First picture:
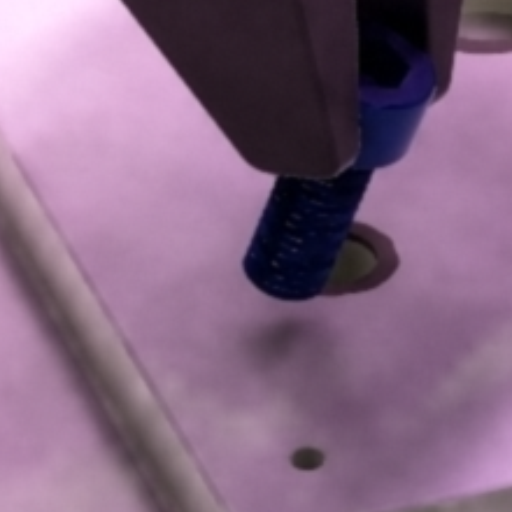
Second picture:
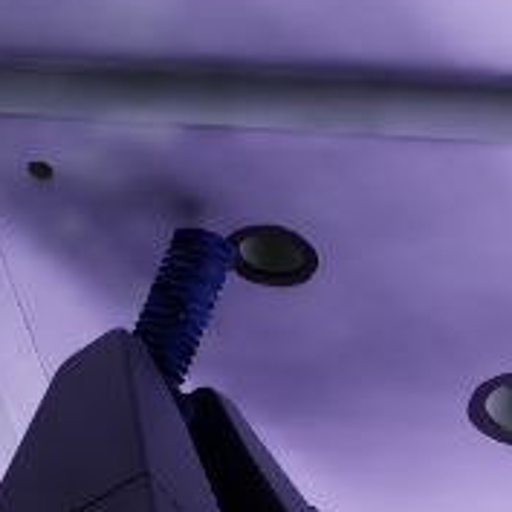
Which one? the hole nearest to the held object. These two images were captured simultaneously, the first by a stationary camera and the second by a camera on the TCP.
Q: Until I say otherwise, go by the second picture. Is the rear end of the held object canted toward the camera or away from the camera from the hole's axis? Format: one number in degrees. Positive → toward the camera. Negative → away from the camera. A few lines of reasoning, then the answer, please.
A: If it were straight, the held object would be seen about 53° from end-on
It's seen about 69° from end-on
Its rear end leans 69 - 53 = 16° away from the camera, so its leading end points toward the camera
=> -16

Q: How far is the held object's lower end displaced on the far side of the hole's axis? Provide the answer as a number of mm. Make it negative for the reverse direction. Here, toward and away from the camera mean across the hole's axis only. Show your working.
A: The second picture: leading end at [205, 242], hole at [270, 256]
The first picture: leading end at [283, 274], hole at [332, 257]
Let g be the gap along the axis, d the offset away from the second picture's camera, and s the offset to the right in the second picture
s ≈ -8.5 mm
In the second picture it looks 0.0 mm out along the axis: 0.79 g + 0.61 d + 0.02 s = 0.0
In the first picture it looks -4.7 mm across the axis (right is positive): 0.99 d - 0.12 s = -4.7
Solving: g = 4.7 mm, d = -5.8 mm
=> -5.8

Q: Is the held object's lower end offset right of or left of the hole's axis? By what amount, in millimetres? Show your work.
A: Leading end at [205, 242], hole at [270, 256]
Gap along the axis ≈ 4.6 mm
Pushed straight in, it lands at [213, 214]
Its miss has a component of 66.0 px left
Scale that way ≈ 7.76 px/mm
Offset = 66.0 / 7.76 = 8.5 mm
=> left, 8.5 mm

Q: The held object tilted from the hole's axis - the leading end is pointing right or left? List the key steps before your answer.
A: Leading end at [205, 242]
10 mm back along its center line: [176, 312]
If it were straight, that would be at [188, 305]
The difference has a component of 10.7 px left
At about 8.23 px/mm, that's 10.7 / 8.23 = 1.3 mm
Its rear end leans asin(1.3 / 10) = 7° that way, so its leading end points right
=> right
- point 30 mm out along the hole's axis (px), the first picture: [334, 3]
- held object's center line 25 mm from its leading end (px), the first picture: [362, 86]
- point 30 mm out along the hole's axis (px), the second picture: [225, 453]
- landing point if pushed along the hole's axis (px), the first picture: [283, 312]

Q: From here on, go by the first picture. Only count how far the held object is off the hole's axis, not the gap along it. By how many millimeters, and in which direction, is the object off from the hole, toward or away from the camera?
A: 9.1 mm toward the camera

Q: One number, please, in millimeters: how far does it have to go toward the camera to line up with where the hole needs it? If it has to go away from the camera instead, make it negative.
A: -9.1 mm
